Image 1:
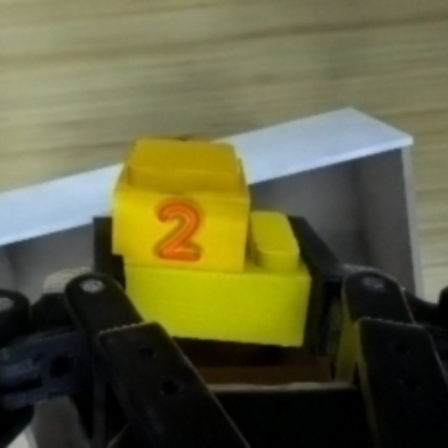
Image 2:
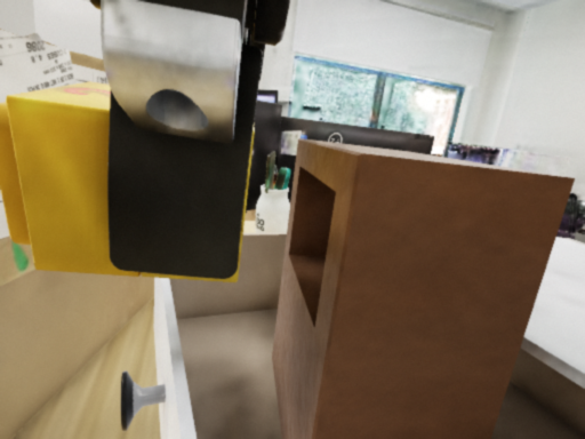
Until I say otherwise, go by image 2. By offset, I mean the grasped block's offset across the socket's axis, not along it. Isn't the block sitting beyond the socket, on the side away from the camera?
No
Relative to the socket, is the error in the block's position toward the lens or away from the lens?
Toward the lens
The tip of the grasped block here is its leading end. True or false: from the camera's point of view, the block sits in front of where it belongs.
True
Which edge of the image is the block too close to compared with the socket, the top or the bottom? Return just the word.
top
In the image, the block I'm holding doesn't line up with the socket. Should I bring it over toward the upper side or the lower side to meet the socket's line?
lower
